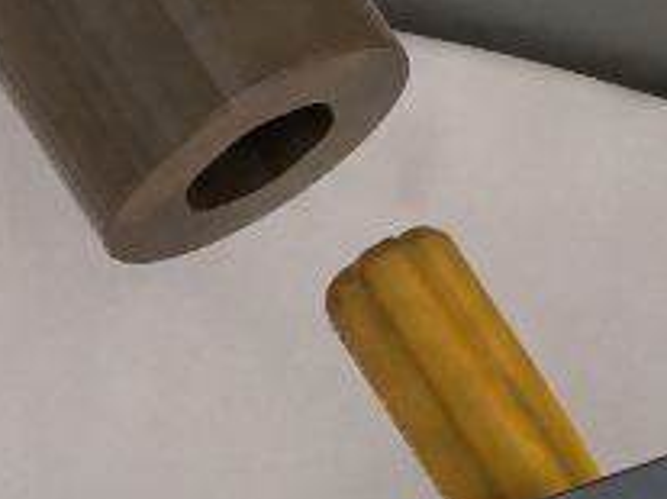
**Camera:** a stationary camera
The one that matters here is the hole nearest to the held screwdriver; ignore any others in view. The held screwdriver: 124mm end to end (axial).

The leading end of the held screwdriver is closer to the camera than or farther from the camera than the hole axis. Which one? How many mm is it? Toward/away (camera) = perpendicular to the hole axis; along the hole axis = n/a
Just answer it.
1.0 mm closer

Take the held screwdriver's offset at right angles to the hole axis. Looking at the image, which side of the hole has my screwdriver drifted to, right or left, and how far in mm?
Right, 3.4 mm

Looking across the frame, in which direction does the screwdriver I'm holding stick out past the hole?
To the right.

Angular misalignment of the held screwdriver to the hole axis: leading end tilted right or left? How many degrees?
1 degree right

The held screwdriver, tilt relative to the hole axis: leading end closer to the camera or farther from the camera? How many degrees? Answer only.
0 degrees

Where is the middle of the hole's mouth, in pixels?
(260, 157)

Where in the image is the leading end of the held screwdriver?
(375, 258)

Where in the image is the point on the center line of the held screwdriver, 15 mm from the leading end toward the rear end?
(470, 403)

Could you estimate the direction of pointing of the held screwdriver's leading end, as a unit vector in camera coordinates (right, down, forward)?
[-0.53, -0.80, 0.29]

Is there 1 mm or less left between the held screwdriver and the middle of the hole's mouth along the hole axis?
No

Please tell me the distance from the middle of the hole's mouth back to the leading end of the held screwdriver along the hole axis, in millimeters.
13.4

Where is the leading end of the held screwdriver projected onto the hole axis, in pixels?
(344, 283)

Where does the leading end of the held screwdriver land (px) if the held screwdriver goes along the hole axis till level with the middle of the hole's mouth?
(291, 132)
